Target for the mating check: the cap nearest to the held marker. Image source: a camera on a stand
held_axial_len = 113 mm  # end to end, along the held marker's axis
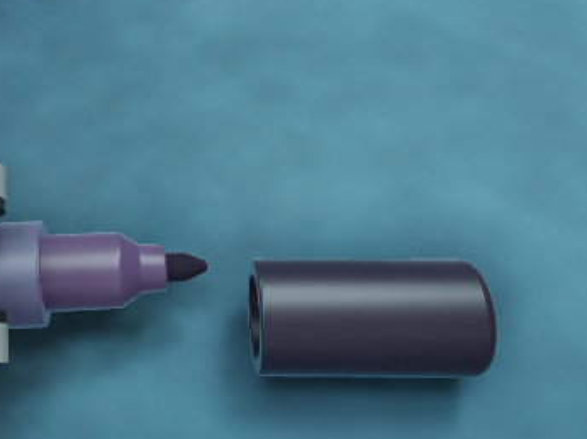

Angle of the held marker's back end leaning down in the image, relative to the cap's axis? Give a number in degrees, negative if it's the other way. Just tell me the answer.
3
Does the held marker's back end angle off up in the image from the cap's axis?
no
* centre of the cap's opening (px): [254, 316]
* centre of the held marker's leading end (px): [207, 265]
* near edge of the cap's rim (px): [259, 317]
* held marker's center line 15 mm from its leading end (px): [111, 270]
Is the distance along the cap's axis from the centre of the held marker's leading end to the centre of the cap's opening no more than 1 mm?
no
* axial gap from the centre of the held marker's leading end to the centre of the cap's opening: 7 mm
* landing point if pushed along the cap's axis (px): [252, 265]
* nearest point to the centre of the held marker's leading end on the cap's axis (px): [208, 316]
